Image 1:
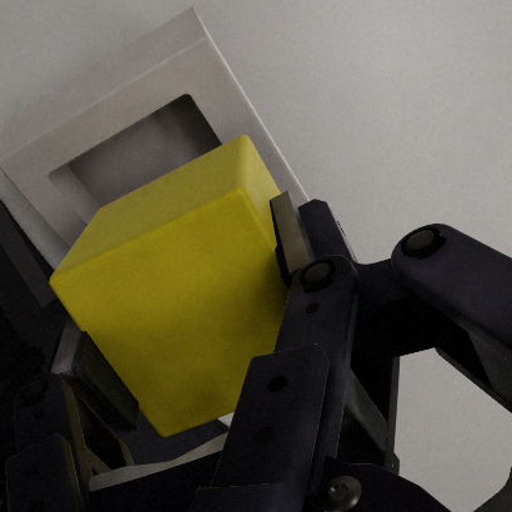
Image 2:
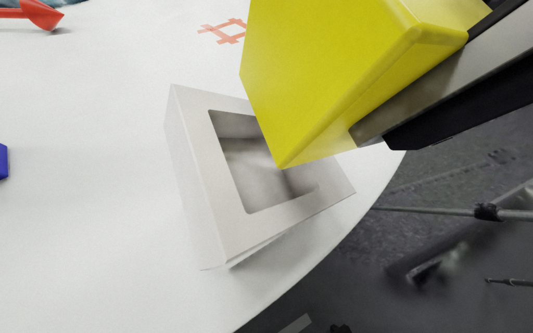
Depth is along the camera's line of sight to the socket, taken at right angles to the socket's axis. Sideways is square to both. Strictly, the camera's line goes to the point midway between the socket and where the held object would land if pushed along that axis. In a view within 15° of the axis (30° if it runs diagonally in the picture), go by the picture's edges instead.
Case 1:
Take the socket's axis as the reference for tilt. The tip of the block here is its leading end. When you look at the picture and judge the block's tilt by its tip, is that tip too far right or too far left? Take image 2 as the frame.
The tip is too far right.
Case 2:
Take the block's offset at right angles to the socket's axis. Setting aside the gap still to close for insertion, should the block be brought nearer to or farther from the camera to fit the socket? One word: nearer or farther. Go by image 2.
nearer
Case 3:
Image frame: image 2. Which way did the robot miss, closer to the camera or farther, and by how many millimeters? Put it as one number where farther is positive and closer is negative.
+13.6 mm
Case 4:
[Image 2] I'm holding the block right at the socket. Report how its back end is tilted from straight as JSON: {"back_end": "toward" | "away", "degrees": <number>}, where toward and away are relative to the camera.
{"back_end": "toward", "degrees": 20}
